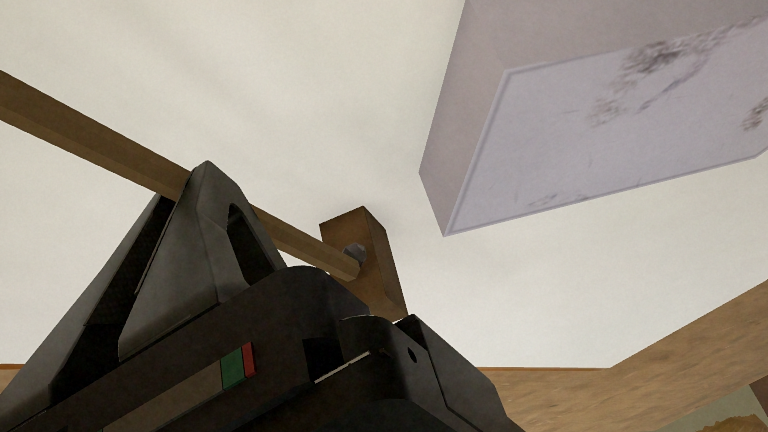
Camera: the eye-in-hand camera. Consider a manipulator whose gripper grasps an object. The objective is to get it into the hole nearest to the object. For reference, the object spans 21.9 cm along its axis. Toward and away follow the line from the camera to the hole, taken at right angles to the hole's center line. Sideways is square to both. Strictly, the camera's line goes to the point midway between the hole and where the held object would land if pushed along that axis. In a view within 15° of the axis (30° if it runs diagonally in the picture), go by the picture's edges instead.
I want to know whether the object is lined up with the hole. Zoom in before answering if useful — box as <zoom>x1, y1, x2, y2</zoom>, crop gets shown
<zoom>290, 230, 400, 340</zoom>
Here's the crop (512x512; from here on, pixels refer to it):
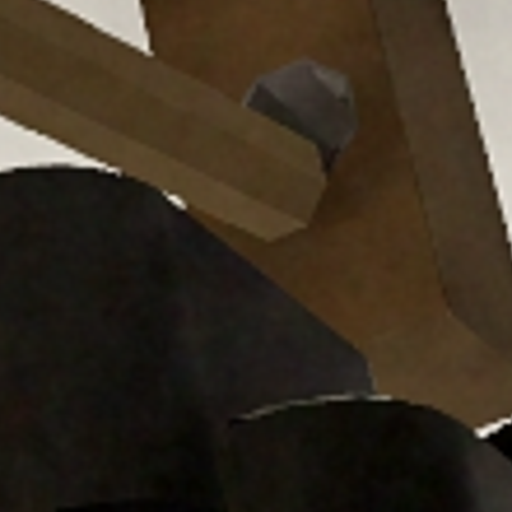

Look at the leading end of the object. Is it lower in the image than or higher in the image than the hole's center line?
lower

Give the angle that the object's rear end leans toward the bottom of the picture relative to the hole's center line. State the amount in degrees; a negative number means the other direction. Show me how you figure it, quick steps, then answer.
Leading end at (275, 184)
30 mm back along its center line: (81, 87)
If it were straight, that would be at (103, 39)
The difference has a component of 51.1 px toward the bottom of the picture
At about 14.1 px/mm, that's 51.1 / 14.1 = 3.6 mm
Its rear end leans asin(3.6 / 30) = 7° that way, so its leading end points toward the top of the picture
=> 7

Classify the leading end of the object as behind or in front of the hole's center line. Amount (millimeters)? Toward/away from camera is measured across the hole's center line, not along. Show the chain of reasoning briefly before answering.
Leading end at (275, 184), hole at (293, 124)
Gap along the axis ≈ 6.2 mm
Pushed straight in, it lands at (306, 211)
Its miss has a component of 66.3 px toward the viewer
Scale that way ≈ 10.42 px/mm
Offset = 66.3 / 10.42 = 6.4 mm
=> in front, 6.4 mm

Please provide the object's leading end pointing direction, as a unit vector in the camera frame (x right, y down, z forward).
[0.42, 0.30, 0.86]
